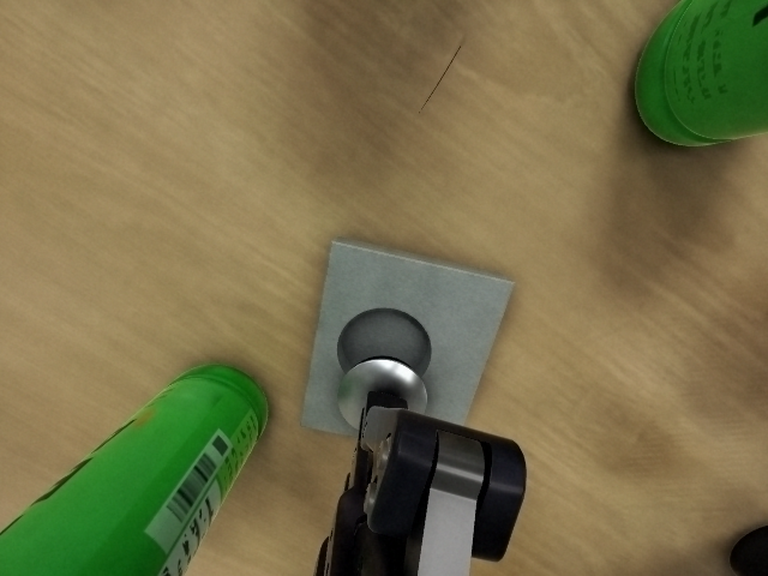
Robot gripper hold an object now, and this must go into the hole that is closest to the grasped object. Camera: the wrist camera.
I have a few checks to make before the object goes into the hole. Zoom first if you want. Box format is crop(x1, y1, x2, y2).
crop(240, 250, 470, 480)
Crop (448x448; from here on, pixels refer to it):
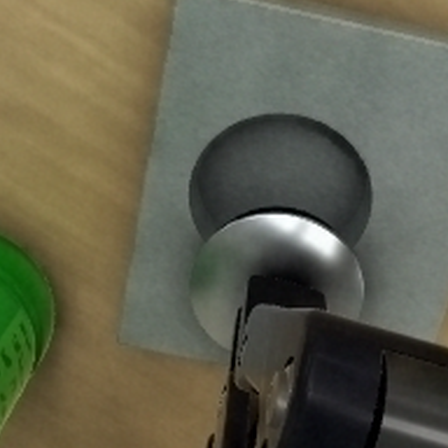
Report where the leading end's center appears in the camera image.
(277, 273)
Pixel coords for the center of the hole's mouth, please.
(280, 199)
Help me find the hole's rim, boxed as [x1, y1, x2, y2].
[188, 113, 372, 279]
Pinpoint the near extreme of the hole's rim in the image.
(285, 113)
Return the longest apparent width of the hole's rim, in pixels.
184 px
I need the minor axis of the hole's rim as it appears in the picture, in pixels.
164 px
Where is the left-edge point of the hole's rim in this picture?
(188, 194)
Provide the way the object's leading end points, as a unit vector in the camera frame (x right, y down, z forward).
[0.02, -0.27, 0.96]
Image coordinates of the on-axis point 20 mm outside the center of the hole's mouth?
(277, 237)
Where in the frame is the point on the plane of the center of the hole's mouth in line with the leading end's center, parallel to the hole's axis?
(277, 270)
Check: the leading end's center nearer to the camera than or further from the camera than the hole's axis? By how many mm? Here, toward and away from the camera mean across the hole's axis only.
Further, 24.2 mm
